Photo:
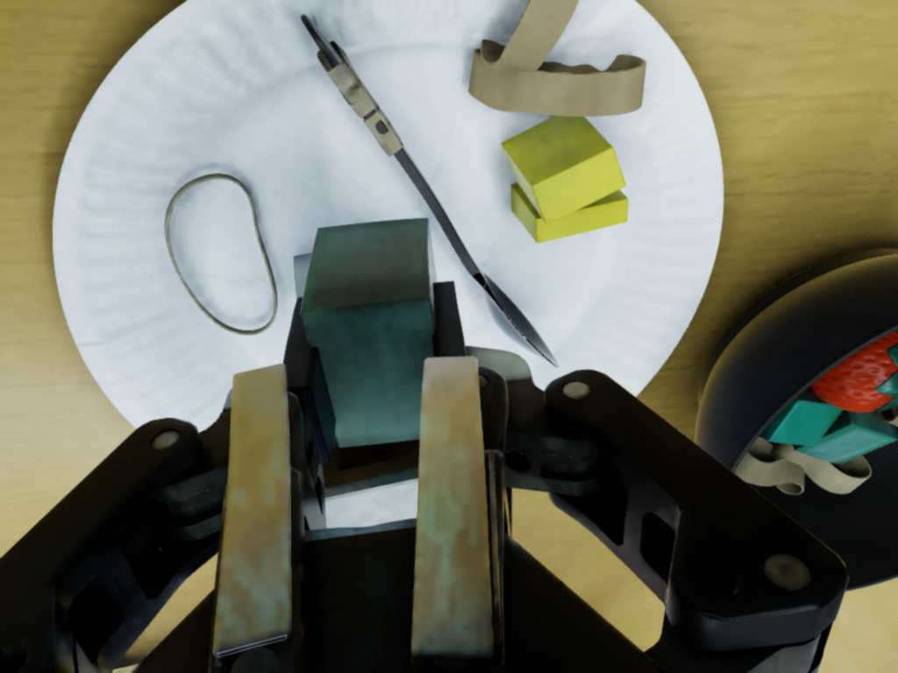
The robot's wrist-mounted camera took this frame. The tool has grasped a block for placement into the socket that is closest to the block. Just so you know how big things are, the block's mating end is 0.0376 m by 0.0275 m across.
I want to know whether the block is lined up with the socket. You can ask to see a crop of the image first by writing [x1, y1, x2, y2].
[210, 190, 540, 520]
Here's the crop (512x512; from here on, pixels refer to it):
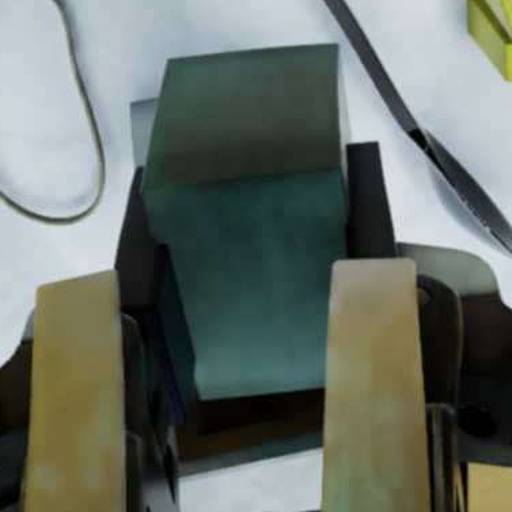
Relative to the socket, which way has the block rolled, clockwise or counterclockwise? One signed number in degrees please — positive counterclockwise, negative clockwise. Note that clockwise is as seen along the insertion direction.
-10
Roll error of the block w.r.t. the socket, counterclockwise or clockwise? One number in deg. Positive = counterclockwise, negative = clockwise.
-10
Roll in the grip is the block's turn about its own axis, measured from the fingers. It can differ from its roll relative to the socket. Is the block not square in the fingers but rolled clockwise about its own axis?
yes
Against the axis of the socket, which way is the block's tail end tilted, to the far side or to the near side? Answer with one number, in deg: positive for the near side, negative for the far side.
-3
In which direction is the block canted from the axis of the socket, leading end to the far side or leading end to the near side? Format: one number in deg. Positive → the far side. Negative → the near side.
-3
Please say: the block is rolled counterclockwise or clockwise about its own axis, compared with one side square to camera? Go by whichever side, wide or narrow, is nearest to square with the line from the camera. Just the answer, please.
clockwise
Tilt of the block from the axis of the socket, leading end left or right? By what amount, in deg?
right, 1°
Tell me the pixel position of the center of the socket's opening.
(269, 335)
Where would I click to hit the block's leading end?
(287, 318)
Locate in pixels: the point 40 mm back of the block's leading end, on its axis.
(246, 109)
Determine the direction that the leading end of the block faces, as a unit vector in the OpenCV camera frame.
[0.11, 0.81, 0.58]
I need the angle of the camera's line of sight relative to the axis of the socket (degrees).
47°
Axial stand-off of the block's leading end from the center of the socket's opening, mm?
3.1 mm
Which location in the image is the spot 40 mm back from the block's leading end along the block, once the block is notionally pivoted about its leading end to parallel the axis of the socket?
(251, 114)
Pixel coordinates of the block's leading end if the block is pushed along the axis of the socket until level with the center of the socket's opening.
(290, 331)
